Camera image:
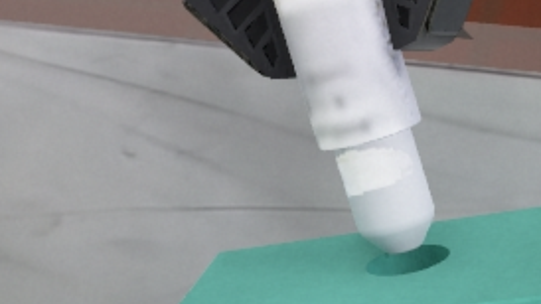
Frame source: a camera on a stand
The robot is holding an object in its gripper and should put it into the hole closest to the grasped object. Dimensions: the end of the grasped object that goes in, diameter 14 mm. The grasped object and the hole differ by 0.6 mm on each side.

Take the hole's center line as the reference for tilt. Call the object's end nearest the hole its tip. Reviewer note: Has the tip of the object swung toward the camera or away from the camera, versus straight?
The tip has swung 7° toward the camera.

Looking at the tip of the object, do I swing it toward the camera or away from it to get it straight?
Away

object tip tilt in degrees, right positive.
4

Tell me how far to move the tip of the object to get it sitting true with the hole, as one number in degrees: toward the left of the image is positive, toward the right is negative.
4°

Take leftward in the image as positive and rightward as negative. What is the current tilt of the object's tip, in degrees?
-4°
